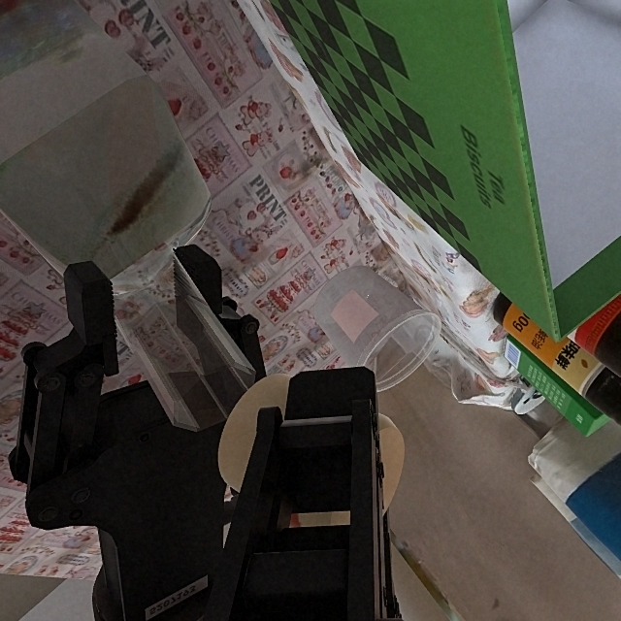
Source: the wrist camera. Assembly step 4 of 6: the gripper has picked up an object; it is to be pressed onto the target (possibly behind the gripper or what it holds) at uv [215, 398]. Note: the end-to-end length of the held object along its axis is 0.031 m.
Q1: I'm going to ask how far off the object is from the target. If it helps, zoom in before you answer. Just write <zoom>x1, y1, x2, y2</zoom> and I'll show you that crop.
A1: <zoom>100, 320, 380, 600</zoom>
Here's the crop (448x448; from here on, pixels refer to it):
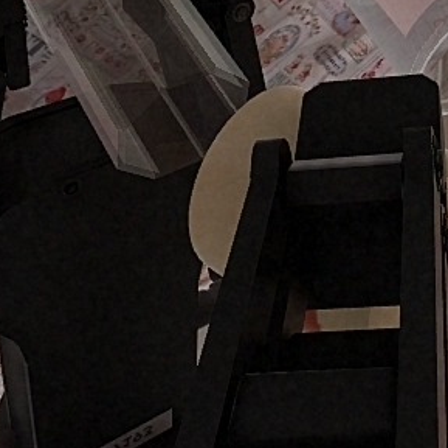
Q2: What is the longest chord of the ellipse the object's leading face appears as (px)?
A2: 202 px
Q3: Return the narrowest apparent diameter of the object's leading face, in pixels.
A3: 112 px
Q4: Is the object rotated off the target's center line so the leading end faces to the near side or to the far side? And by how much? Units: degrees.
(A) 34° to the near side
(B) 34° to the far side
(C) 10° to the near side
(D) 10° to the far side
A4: D
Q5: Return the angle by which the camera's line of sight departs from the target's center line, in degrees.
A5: 56°
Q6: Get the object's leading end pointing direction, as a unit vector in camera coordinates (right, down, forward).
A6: [-0.77, -0.27, 0.58]
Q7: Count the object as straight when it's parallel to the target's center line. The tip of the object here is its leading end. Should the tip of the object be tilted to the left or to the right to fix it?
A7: The tip should be tilted to the right.
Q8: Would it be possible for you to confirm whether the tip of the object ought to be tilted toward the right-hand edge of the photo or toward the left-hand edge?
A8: It ought to be tilted toward the right-hand edge.
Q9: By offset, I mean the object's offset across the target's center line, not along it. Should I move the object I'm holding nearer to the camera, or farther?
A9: I should move it nearer.
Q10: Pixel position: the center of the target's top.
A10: [184, 124]
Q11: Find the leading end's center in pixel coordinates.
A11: [262, 178]
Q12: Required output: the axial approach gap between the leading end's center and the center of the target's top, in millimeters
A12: 15 mm
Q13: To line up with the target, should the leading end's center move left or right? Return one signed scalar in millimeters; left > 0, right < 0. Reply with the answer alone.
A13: 5
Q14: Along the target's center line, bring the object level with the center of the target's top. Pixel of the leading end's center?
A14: [215, 109]
